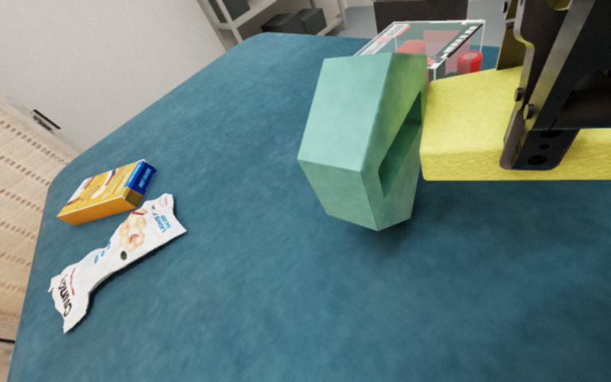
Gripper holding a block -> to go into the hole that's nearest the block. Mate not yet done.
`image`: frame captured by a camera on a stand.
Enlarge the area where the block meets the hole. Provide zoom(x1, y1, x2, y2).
zoom(350, 30, 590, 270)
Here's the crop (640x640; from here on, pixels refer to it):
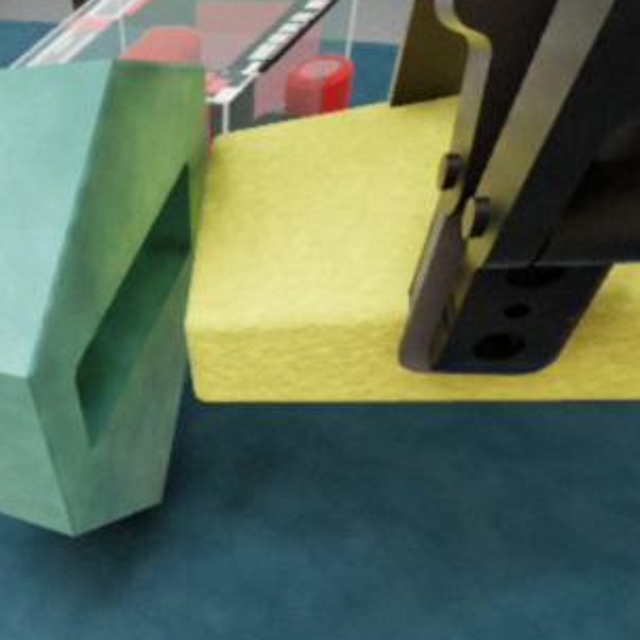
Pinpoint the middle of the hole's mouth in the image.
[141, 302]
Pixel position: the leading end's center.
[202, 262]
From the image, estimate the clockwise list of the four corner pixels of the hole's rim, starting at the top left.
[188, 156], [191, 250], [91, 454], [73, 373]
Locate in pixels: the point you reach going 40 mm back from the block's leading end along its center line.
[407, 240]
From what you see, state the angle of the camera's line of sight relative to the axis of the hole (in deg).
73 deg
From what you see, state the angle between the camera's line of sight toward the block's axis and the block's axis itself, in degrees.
83 deg
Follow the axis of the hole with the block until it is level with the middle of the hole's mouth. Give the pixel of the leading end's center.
[168, 259]
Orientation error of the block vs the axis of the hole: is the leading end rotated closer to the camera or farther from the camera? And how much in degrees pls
closer, 6 deg
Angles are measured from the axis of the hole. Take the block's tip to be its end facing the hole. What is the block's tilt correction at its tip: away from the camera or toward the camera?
The tip needs 6° away from the camera.
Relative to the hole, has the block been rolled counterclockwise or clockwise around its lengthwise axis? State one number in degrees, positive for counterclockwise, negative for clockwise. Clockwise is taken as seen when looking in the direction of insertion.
0
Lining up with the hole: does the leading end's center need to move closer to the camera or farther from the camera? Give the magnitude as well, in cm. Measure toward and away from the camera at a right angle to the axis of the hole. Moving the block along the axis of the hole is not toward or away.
closer, 1.60 cm
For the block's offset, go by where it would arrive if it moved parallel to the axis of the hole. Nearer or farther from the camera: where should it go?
nearer
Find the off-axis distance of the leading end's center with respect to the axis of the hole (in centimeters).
1.92 cm
